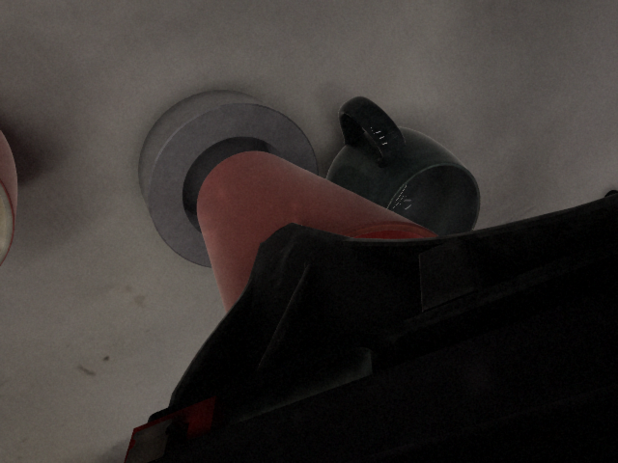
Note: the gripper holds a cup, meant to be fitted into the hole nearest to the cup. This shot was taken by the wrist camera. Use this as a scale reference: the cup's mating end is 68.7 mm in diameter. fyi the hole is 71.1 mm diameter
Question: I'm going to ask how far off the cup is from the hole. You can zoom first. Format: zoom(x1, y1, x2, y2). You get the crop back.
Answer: zoom(120, 30, 360, 270)
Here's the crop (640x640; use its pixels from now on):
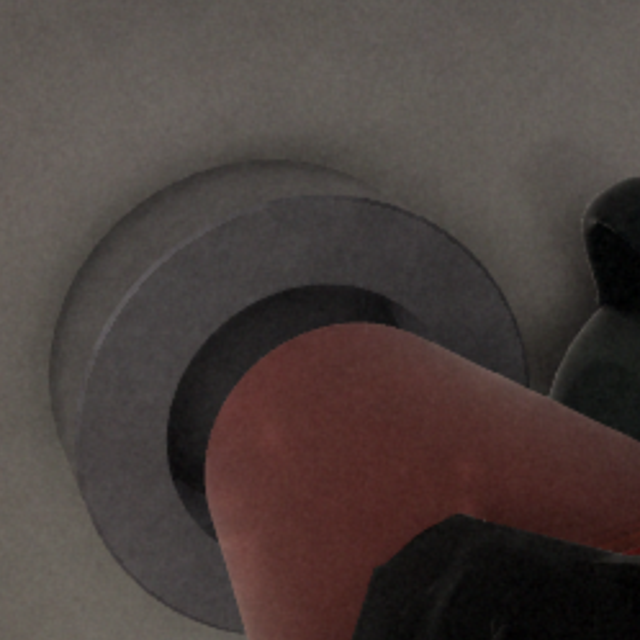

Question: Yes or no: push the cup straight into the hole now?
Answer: No. Move the cup 3.6 mm to the right and 6.5 mm toward the bottom of the picture. Then push it straight in.
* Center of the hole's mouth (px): (318, 432)
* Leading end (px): (344, 458)
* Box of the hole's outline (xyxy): [166, 284, 457, 566]
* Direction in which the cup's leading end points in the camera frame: [-0.41, -0.41, 0.81]
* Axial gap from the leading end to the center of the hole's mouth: 30.9 mm
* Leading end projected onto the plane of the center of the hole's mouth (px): (302, 408)
